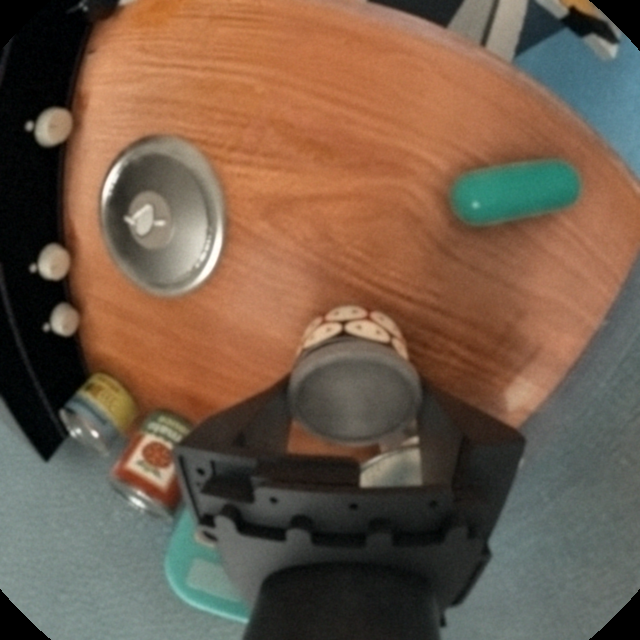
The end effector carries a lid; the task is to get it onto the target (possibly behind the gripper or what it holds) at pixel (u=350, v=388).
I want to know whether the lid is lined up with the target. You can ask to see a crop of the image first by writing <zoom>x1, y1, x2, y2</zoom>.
<zoom>220, 260, 490, 530</zoom>
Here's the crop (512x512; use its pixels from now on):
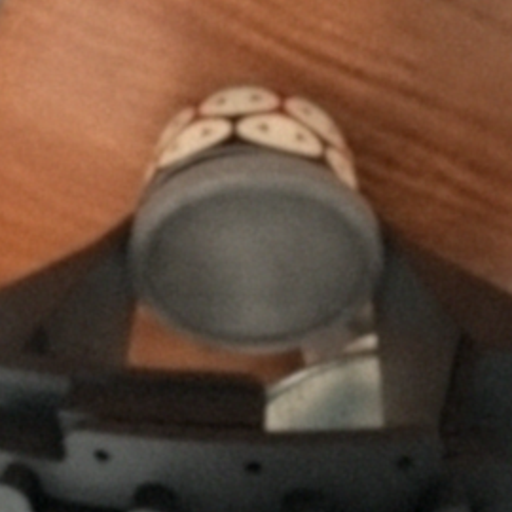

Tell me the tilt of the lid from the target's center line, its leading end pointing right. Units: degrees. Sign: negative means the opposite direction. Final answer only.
-3

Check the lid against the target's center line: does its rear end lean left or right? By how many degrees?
right, 3°

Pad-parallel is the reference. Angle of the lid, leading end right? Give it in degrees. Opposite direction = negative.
-1

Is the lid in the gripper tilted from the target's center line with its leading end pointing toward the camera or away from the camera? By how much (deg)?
0°

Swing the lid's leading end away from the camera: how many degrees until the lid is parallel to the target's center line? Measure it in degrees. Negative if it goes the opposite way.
0

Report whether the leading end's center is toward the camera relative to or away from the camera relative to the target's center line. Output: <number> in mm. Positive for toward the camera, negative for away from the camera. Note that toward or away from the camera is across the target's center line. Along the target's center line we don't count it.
-2.1

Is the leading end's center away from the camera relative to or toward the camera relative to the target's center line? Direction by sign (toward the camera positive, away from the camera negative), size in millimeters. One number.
-2.1
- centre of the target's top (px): (247, 242)
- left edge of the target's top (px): (132, 233)
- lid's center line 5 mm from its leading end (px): (255, 268)
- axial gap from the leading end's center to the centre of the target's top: 2.5 mm
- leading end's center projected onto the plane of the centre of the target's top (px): (255, 248)
